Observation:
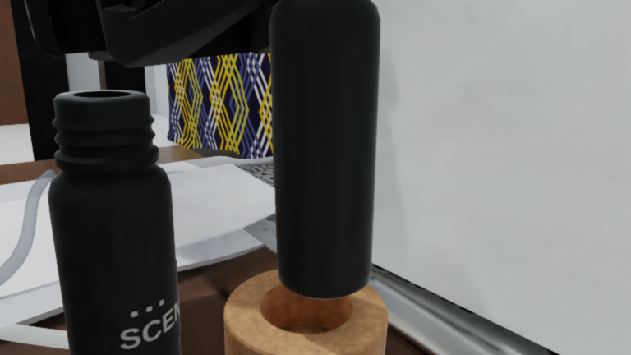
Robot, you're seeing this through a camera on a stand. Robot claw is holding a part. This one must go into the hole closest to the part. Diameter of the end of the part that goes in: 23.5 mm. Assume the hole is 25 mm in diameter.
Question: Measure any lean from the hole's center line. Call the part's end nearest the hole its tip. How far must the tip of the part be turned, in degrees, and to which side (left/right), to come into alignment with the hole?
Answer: 2.2 degrees, left

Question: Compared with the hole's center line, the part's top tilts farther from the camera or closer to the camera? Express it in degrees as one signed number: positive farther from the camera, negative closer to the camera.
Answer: -1.4

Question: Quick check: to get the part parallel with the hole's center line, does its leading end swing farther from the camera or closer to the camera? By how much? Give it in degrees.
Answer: 1.4° closer

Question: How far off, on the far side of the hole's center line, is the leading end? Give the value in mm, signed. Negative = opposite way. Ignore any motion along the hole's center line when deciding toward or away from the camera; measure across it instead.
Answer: -3.6

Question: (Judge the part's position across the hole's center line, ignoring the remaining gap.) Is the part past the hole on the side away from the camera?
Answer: No
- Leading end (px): (324, 277)
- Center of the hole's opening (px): (306, 304)
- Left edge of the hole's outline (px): (259, 302)
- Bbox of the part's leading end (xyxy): [278, 255, 370, 303]
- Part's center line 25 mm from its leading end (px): (324, 184)
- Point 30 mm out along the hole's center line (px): (310, 199)
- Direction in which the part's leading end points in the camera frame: [0.00, 0.95, 0.31]
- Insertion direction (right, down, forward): [-0.03, 0.96, 0.29]
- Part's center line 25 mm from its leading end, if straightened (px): (328, 183)
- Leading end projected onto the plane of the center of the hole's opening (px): (322, 313)
